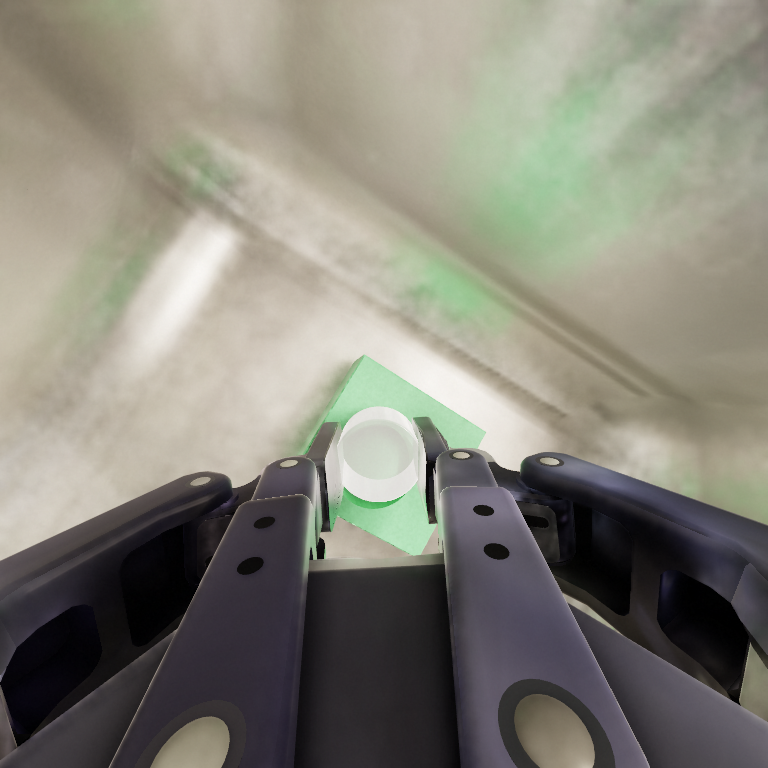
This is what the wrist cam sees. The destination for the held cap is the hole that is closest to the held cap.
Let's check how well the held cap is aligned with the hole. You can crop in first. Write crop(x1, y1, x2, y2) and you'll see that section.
crop(230, 320, 480, 570)
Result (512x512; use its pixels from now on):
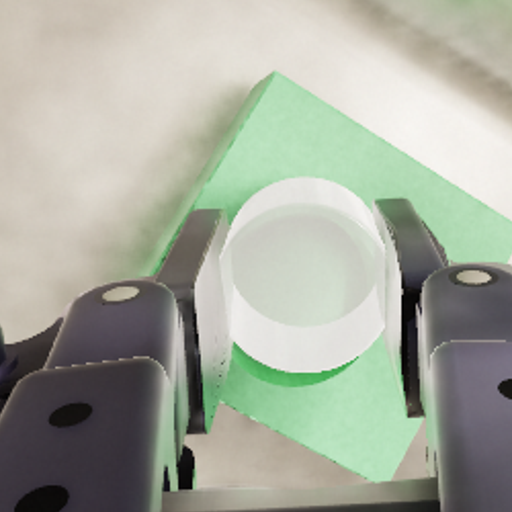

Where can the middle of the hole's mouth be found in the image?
(300, 300)

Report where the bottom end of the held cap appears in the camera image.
(304, 253)

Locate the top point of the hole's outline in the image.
(300, 213)

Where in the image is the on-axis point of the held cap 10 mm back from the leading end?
(304, 273)

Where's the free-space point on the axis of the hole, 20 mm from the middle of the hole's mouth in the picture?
(322, 327)

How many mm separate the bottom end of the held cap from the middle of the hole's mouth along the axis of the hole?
4.9 mm

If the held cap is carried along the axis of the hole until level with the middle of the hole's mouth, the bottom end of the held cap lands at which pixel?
(299, 249)

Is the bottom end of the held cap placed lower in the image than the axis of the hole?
no

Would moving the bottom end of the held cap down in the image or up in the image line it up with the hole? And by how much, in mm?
9.8 mm down

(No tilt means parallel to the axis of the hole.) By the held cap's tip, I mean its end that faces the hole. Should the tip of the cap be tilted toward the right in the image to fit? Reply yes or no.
no

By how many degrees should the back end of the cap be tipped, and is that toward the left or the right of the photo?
11°, toward the right.

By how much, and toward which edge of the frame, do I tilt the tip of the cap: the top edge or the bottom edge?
11° toward the bottom edge

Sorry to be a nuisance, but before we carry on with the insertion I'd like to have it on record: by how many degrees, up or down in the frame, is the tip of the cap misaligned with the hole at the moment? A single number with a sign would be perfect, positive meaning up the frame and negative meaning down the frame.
+11°
